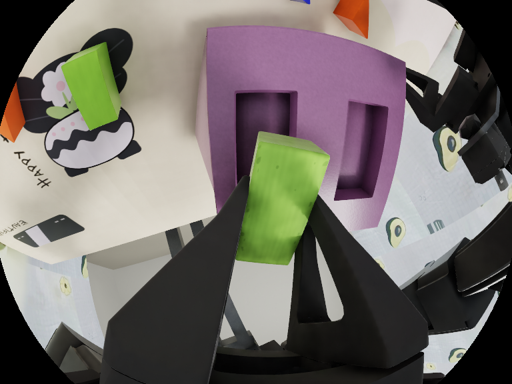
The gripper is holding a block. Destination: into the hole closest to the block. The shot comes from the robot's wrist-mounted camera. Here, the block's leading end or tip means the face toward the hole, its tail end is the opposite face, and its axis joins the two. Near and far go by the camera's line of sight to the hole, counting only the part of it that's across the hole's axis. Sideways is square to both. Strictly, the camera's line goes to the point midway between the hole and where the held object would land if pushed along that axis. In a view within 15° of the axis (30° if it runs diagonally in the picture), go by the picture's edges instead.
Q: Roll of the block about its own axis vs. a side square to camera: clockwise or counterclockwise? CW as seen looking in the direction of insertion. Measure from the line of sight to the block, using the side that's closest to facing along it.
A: clockwise
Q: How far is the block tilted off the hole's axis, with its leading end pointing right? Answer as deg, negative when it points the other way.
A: +4
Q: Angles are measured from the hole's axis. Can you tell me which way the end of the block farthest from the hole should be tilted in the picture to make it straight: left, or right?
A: Right
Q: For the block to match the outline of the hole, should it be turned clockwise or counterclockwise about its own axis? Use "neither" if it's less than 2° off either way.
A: counterclockwise
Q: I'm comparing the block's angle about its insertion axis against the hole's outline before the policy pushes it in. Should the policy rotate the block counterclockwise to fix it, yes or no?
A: Yes.
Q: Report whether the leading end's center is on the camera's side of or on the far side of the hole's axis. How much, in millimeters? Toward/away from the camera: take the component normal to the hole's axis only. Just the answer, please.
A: far side, 19.7 mm
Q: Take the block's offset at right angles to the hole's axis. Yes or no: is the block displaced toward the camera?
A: No
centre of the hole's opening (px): (265, 150)
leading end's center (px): (272, 188)
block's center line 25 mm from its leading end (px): (276, 214)
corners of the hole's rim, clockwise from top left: (231, 89), (297, 91), (291, 203), (236, 205)
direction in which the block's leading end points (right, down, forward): [0.01, -0.46, 0.89]
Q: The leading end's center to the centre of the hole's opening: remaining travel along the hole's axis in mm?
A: Hard to tell when looking along the axis: roughly 0 to 10 mm. A side view would settle it.
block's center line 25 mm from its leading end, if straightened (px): (280, 213)
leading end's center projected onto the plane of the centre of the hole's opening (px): (270, 183)
